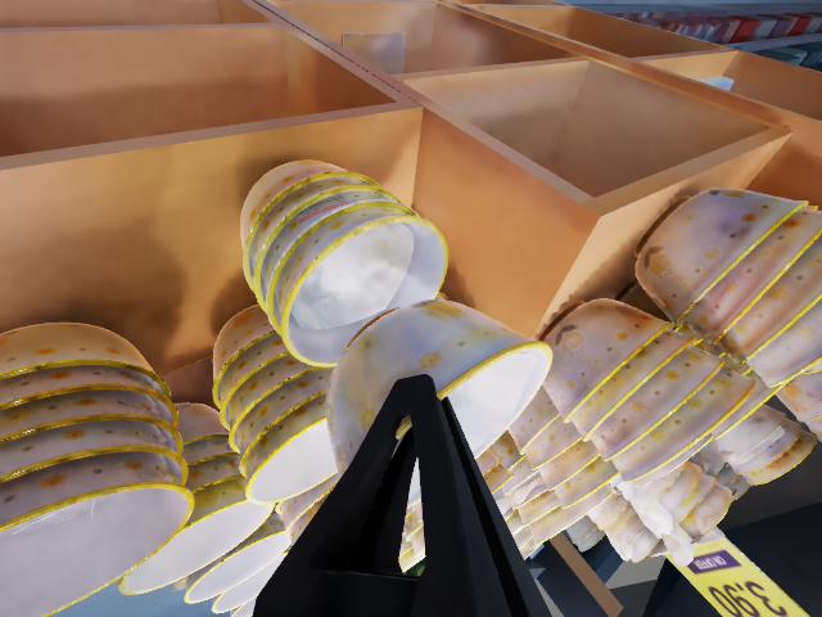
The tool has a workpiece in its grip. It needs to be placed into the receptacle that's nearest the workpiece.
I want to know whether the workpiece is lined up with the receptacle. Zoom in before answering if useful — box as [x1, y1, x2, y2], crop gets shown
[180, 110, 530, 460]
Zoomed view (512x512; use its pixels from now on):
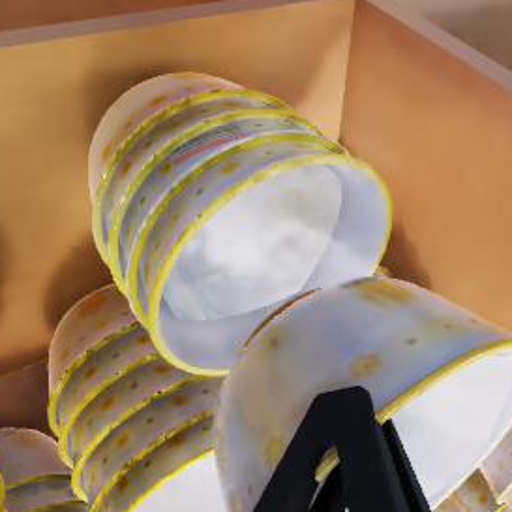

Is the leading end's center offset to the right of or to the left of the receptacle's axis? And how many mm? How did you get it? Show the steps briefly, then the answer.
Leading end at [301, 345], receptacle at [284, 278]
Gap along the axis ≈ 34.1 mm
Pushed straight in, it lands at [258, 289]
Its miss has a component of 27.1 px left
Scale that way ≈ 2.34 px/mm
Offset = 27.1 / 2.34 = 11.6 mm
So: 11.6 mm left

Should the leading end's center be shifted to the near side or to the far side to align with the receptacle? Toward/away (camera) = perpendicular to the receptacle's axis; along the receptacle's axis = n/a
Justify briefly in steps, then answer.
Leading end at [301, 345], receptacle at [284, 278]
Gap along the axis ≈ 34.1 mm
Pushed straight in, it lands at [258, 289]
Its miss has a component of 8.0 px to the near side
Scale that way ≈ 1.35 px/mm
Offset = 8.0 / 1.35 = 5.9 mm
So: Far side

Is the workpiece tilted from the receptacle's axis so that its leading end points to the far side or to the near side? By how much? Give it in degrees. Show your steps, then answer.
If it were straight, the workpiece would be seen about 62° from end-on
It's seen about 59° from end-on
Its rear end leans 62 - 59 = 3° to the near side, so its leading end points to the far side
So: 3 deg to the far side

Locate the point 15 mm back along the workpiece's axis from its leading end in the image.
[323, 372]

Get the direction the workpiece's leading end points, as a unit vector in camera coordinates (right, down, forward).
[-0.57, -0.61, 0.55]

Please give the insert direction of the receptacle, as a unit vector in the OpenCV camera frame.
[-0.57, -0.65, 0.50]

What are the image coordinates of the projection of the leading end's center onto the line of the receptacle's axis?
[329, 333]
